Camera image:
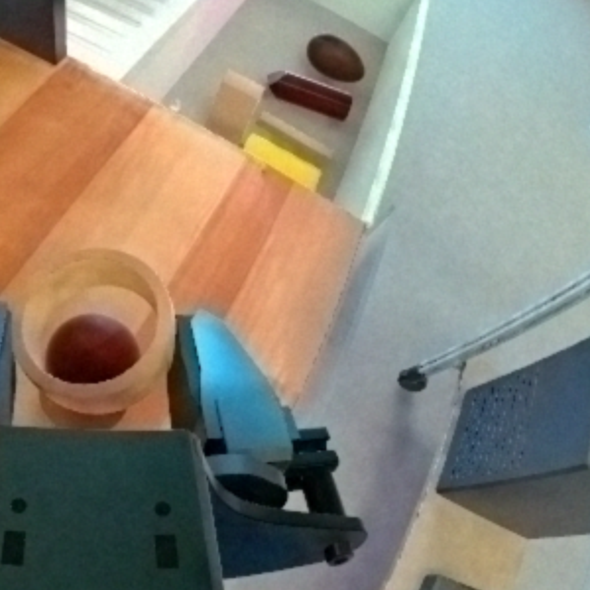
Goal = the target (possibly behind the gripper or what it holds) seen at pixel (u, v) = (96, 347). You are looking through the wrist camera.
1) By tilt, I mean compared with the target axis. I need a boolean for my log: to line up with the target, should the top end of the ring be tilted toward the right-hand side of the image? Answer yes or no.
yes

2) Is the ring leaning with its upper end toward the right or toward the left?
Its upper end is leaning toward the left.
